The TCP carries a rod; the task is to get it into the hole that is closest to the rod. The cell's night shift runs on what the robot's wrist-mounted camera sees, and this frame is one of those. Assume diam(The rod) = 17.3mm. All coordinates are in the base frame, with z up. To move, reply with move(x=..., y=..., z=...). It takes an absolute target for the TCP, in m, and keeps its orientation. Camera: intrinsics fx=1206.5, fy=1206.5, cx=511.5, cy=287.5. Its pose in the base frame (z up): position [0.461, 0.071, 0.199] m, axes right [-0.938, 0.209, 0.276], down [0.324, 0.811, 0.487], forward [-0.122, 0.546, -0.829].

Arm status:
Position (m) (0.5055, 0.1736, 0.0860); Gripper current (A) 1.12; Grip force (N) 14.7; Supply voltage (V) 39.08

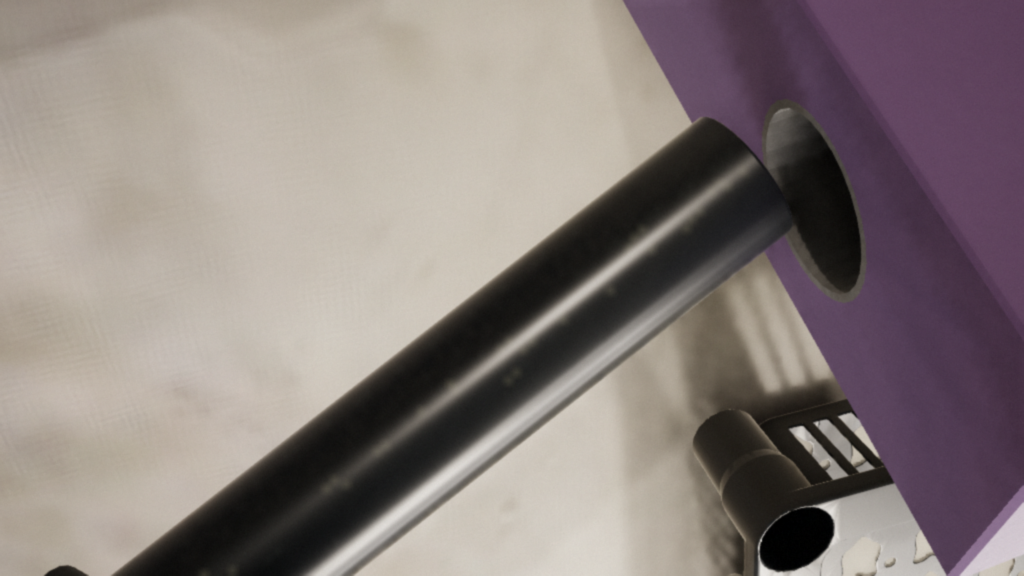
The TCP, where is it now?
(0.5055, 0.1736, 0.0860)

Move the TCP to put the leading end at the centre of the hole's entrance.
move(x=0.4991, y=0.1780, z=0.0898)
